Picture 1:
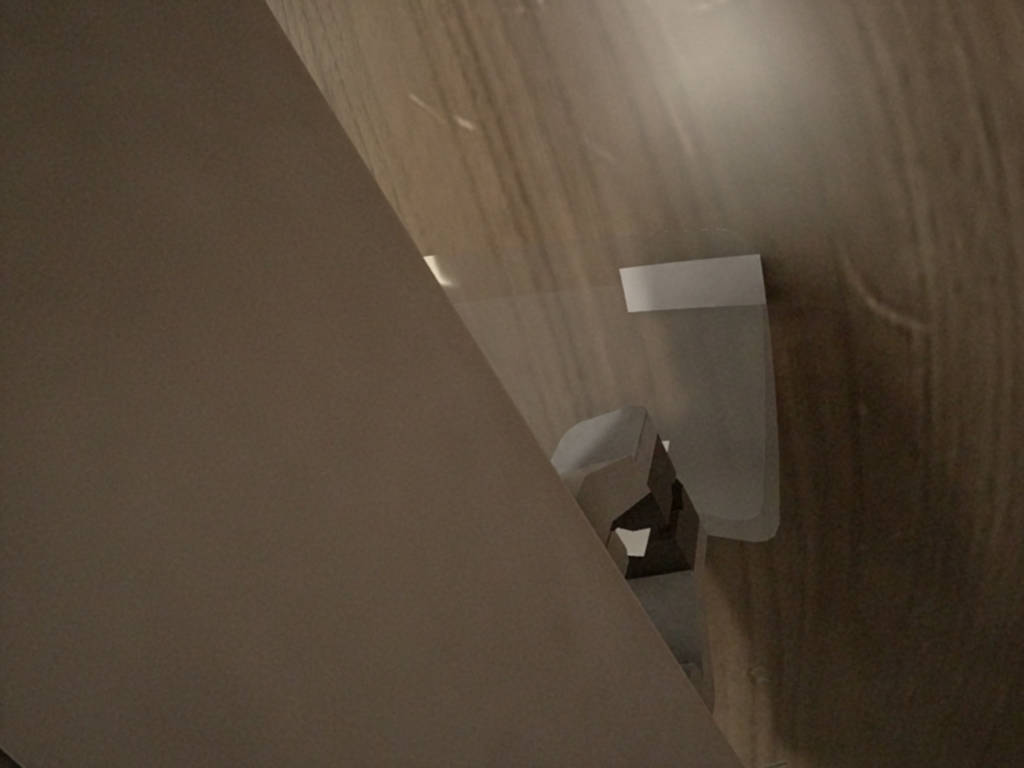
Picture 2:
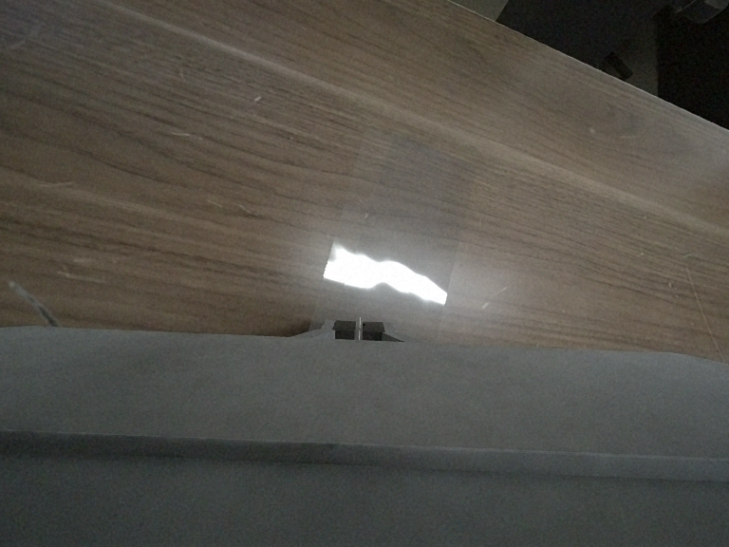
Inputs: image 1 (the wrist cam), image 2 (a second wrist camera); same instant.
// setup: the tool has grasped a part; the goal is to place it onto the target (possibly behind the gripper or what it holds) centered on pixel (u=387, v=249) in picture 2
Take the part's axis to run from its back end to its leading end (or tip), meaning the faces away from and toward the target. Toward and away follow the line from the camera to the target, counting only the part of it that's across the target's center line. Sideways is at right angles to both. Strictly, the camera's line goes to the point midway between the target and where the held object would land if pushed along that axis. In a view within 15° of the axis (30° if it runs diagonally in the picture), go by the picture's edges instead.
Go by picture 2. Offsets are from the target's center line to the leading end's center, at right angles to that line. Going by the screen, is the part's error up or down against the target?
The error is down on the screen.

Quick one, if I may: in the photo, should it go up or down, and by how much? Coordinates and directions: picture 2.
Up, 2.4 mm

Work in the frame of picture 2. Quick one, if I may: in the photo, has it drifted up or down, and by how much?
Down, 2.4 mm

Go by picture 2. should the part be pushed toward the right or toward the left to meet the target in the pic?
toward the left

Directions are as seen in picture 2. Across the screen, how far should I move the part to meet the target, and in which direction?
11.9 mm to the left

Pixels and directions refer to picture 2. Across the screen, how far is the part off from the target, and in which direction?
11.9 mm to the right

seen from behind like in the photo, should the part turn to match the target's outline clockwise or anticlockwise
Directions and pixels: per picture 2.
anticlockwise
